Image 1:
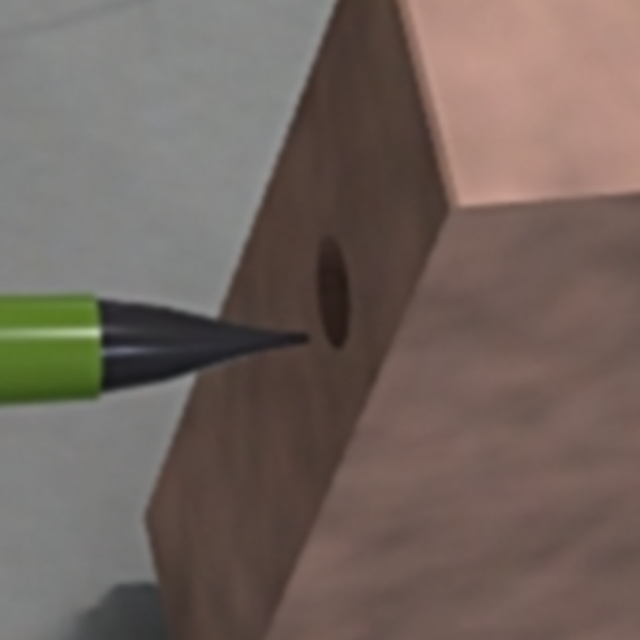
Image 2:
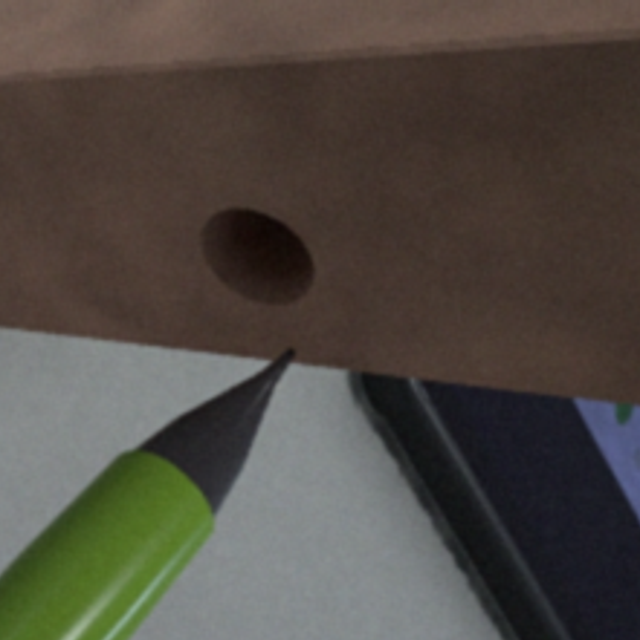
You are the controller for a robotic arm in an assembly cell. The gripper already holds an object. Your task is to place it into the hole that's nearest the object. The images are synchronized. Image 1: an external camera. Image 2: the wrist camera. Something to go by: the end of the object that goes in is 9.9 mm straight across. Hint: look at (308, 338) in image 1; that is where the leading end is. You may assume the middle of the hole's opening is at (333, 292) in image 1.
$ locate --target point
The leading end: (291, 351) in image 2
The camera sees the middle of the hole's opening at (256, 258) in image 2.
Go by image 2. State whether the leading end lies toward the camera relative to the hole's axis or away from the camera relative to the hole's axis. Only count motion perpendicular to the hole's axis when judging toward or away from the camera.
away
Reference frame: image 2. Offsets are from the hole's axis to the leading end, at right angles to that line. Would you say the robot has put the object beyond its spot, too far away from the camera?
Yes
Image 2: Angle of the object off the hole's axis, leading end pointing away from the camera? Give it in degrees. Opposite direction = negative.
1.3
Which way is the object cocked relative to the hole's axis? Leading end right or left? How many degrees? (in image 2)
right, 7.6 degrees
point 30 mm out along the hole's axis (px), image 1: (9, 319)
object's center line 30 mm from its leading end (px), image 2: (74, 596)
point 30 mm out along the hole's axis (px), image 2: (76, 520)
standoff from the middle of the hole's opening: 4.4 mm
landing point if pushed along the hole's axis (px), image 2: (312, 317)
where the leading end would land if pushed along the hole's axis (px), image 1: (356, 334)
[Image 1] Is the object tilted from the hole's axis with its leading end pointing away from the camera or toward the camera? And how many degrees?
toward, 7.3 degrees
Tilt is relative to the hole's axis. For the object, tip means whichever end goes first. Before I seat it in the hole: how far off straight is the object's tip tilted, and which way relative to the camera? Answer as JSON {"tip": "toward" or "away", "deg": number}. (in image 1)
{"tip": "toward", "deg": 7.3}
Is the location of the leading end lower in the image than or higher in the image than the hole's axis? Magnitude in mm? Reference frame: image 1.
lower, 3.9 mm
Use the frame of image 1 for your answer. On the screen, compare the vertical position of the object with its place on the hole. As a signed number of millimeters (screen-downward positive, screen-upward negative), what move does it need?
-3.9 mm
